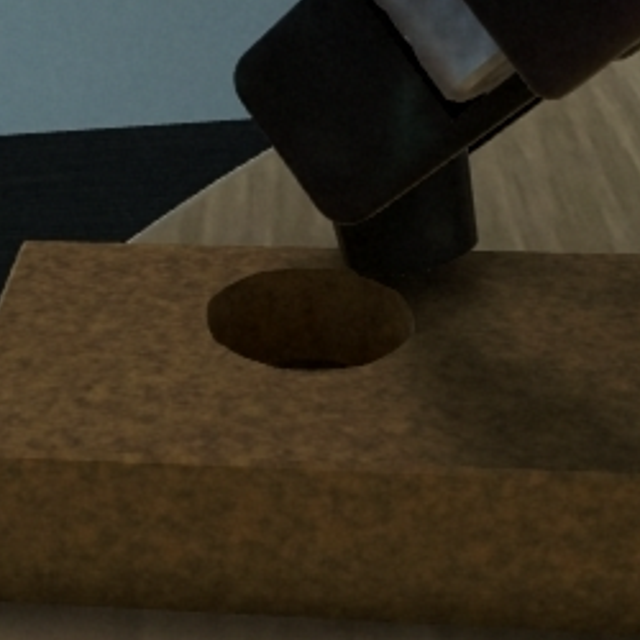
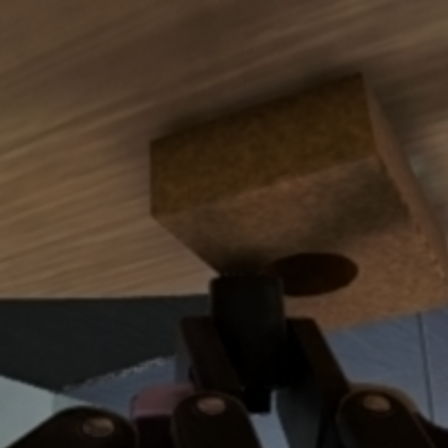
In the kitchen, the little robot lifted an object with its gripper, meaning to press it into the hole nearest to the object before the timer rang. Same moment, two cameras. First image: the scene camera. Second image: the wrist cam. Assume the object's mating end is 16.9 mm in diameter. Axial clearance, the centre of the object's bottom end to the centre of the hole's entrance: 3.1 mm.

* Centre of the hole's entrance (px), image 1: [309, 315]
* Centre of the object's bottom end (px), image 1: [410, 250]
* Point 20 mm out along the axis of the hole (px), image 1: [311, 148]
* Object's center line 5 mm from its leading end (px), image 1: [402, 209]
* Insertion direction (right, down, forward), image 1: [0.04, 0.92, 0.40]
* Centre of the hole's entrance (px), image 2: [307, 276]
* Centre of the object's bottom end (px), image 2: [245, 280]
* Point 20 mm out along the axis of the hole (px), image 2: [315, 361]
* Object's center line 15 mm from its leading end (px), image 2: [247, 350]
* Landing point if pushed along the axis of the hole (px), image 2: [244, 266]
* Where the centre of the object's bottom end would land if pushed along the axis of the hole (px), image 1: [409, 274]

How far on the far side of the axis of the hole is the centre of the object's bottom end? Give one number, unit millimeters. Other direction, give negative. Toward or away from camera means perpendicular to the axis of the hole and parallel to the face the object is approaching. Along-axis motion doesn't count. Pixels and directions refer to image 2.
-7.2

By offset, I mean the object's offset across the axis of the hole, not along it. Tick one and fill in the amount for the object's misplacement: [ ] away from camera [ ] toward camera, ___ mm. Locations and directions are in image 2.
Toward camera, 7.2 mm

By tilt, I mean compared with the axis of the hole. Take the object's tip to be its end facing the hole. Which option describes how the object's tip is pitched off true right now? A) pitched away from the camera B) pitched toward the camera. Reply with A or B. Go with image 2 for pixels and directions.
B

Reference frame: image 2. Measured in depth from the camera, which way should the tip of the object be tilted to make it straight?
Away from the camera

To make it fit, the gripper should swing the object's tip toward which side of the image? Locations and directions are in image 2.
Left

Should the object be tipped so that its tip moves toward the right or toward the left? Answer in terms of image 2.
Its tip should move toward the left.

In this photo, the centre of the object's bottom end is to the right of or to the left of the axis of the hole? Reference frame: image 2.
Left
